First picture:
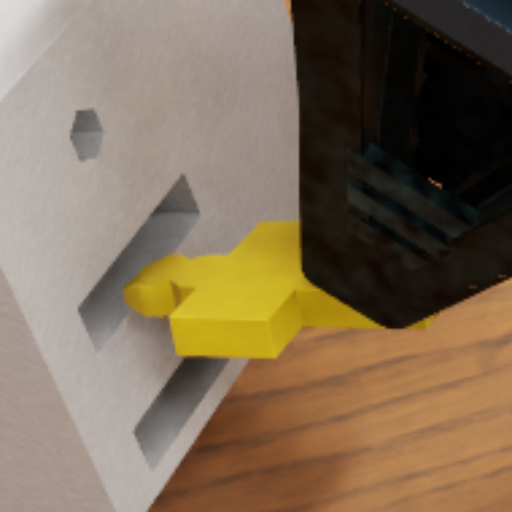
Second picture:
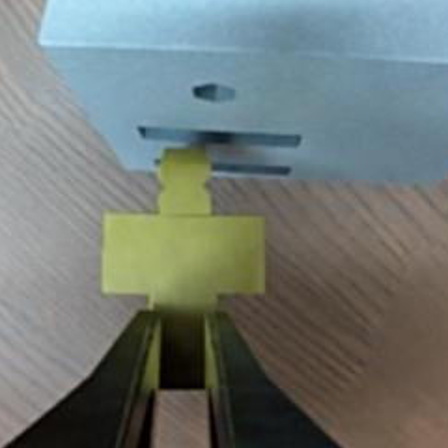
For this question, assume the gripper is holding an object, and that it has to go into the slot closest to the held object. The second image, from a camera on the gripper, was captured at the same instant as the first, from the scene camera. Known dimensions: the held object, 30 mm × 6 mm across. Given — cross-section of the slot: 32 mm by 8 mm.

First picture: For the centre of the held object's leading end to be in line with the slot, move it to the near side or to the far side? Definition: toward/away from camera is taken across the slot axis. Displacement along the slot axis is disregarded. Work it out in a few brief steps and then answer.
The first picture: leading end at (135, 284), slot at (141, 260)
The second picture: leading end at (184, 149), slot at (219, 137)
Let g be the gap along the axis, d the offset away from the first picture's camera, and s the offset downward in the first picture
s ≈ 3.4 mm
In the first picture it looks -0.8 mm out along the axis: 0.81 g + 0.58 d = -0.8
In the second picture it looks -6.6 mm across the axis (right is positive): 0.82 d - 0.57 s = -6.6
Solving: g = 3.1 mm, d = -5.7 mm
Final answer: far side
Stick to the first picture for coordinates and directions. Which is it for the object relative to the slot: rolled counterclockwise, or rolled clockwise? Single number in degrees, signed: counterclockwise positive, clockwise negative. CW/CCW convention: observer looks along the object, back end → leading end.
-12
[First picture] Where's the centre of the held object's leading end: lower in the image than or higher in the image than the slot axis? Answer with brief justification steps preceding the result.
Leading end at (135, 284), slot at (141, 260)
Gap along the axis ≈ 3.1 mm
Pushed straight in, it lands at (117, 284)
Its miss has a component of 24.4 px toward the bottom of the picture
Scale that way ≈ 7.08 px/mm
Offset = 24.4 / 7.08 = 3.4 mm
Final answer: lower
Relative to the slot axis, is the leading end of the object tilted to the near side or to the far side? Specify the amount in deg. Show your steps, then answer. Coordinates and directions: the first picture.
If it were straight, the object would be seen about 54° from end-on
It's seen about 61° from end-on
Its back end leans 61 - 54 = 7° to the far side, so its leading end points to the near side
Final answer: 7° to the near side
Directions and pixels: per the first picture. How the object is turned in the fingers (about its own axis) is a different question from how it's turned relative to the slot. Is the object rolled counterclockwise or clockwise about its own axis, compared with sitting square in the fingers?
clockwise
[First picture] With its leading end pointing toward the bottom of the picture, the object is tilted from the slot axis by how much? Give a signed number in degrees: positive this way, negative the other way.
0
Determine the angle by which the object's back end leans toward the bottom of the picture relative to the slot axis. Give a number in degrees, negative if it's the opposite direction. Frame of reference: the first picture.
0
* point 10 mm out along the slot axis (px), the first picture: (199, 261)
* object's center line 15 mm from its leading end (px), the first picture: (230, 286)
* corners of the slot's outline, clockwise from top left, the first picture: (183, 172), (201, 215), (97, 354), (76, 308)
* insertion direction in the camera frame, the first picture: [-0.87, 0.04, 0.49]
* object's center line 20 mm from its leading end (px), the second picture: (183, 252)
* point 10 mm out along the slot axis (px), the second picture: (215, 186)
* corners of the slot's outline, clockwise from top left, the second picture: (135, 126), (302, 135), (298, 148), (142, 139)
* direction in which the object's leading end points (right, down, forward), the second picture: [0.01, -0.94, 0.34]
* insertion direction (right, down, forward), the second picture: [0.10, -0.91, 0.39]
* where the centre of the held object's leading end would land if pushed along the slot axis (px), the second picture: (185, 134)
